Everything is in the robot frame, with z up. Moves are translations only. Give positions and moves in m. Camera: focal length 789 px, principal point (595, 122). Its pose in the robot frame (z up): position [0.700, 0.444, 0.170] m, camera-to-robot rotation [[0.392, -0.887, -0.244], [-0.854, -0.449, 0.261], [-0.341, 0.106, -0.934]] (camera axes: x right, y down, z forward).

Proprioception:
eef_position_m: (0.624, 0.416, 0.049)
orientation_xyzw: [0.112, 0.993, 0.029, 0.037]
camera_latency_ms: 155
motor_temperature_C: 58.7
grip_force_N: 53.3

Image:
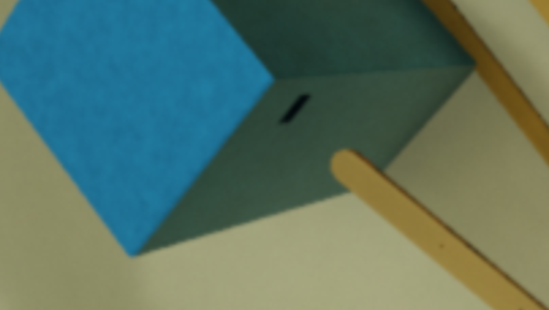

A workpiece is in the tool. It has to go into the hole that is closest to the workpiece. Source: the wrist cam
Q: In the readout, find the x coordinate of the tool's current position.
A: 0.624
